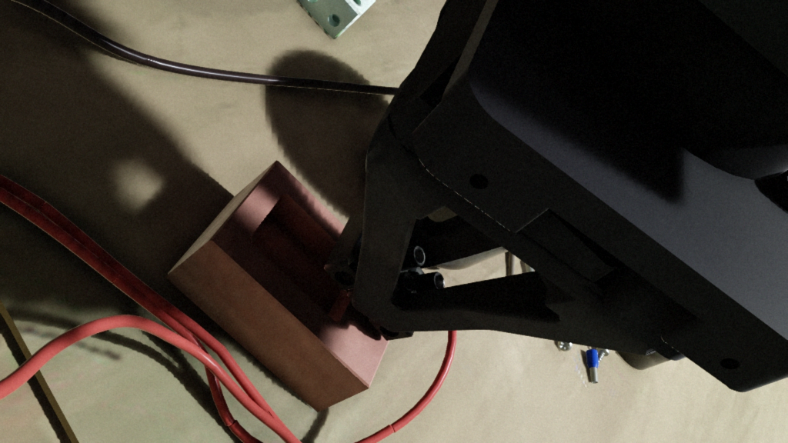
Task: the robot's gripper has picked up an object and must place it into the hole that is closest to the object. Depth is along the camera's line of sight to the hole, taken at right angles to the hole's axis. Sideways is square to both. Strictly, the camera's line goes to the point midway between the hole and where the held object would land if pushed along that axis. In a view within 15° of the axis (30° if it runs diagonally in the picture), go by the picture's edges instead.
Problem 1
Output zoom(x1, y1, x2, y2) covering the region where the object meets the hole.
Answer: zoom(150, 90, 480, 420)
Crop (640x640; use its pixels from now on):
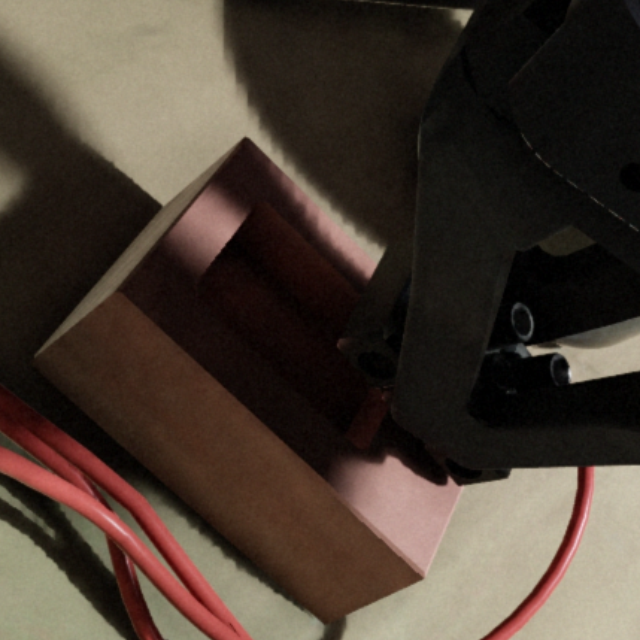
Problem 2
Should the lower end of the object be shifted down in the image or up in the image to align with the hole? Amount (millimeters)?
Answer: up, 13.8 mm
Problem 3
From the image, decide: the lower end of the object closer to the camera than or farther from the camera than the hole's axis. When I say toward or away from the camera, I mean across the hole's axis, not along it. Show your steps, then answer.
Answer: Leading end at (420, 367), hole at (311, 322)
Gap along the axis ≈ 5.8 mm
Pushed straight in, it lands at (394, 382)
Its miss has a component of 37.3 px farther from the camera
Scale that way ≈ 4.7 px/mm
Offset = 37.3 / 4.7 = 7.9 mm
So: farther
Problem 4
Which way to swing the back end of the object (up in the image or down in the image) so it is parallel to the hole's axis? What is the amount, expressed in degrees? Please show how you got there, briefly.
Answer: Leading end at (420, 367)
10 mm back along its center line: (474, 355)
If it were straight, that would be at (466, 339)
The difference has a component of 17.7 px down in the image
At about 7.13 px/mm, that's 17.7 / 7.13 = 2.5 mm
Its back end leans asin(2.5 / 10) = 14° that way, so its leading end points up in the image
So: up, 14 degrees
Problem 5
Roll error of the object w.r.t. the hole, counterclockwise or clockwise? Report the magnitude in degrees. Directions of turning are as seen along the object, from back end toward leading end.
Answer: counterclockwise, 6 degrees
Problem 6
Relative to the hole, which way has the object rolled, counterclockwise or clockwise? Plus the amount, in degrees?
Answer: counterclockwise, 6 degrees
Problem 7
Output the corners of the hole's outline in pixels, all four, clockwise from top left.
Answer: (261, 197), (418, 350), (364, 454), (189, 290)
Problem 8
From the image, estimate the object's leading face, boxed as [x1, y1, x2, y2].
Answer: [329, 242, 498, 492]
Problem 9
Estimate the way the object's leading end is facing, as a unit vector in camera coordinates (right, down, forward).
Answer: [-0.79, 0.22, 0.58]
